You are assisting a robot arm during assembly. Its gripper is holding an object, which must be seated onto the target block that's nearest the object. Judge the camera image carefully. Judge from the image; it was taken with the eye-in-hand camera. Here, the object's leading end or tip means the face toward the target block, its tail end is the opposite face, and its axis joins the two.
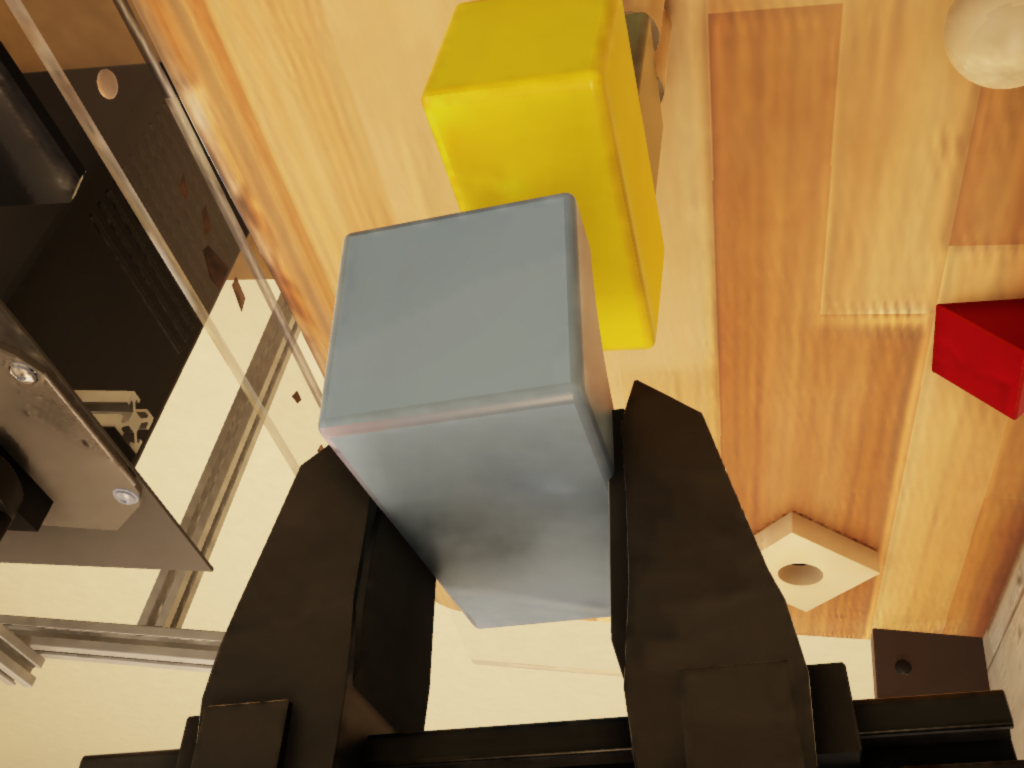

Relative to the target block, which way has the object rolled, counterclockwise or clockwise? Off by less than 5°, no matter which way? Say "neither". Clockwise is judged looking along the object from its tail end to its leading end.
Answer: neither
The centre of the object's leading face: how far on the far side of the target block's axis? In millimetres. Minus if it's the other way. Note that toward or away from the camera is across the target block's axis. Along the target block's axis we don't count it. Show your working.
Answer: Leading end at (517, 352), target block at (548, 239)
Gap along the axis ≈ 32.7 mm
Pushed straight on, it lands at (548, 204)
Its miss has a component of 34.2 px towards the camera
Scale that way ≈ 4.49 px/mm
Offset = 34.2 / 4.49 = 7.6 mm
Final answer: -7.6
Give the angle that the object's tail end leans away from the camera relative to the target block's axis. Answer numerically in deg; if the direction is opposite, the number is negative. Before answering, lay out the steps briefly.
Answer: Leading end at (517, 352)
20 mm back along its center line: (517, 473)
If it were straight, that would be at (493, 466)
The difference has a component of 4.4 px away from the camera
At about 4.19 px/mm, that's 4.4 / 4.19 = 1.1 mm
Its tail end leans asin(1.1 / 20) = 3° that way, so its leading end points towards the camera
Final answer: 3
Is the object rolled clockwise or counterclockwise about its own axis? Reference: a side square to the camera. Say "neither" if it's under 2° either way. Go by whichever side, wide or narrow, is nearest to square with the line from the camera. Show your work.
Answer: Across its leading end, its midline runs from (421, 367) to (617, 337)
Square to the camera, that would run from (416, 352) to (618, 352)
So it's rolled about 15° counterclockwise
Final answer: counterclockwise
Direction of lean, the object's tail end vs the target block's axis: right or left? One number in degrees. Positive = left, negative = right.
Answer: -10
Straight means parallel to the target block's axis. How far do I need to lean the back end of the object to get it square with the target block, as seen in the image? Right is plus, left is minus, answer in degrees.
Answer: -10°
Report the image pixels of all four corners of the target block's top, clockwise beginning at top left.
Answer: (415, 98), (601, 75), (656, 353), (509, 359)
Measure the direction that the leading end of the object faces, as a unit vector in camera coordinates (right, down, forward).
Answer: [0.00, -0.82, 0.57]
